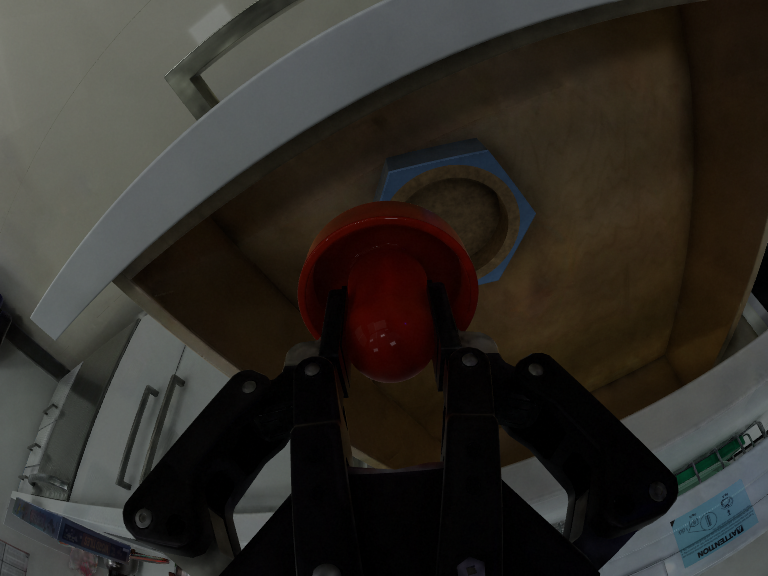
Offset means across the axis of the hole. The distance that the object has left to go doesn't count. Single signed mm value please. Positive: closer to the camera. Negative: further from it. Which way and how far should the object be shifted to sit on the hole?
-27
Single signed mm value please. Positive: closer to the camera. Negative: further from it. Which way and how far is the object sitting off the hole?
27
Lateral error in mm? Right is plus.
-39 mm
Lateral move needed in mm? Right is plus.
39 mm
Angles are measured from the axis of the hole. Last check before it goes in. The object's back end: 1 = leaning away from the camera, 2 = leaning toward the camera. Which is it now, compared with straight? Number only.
2
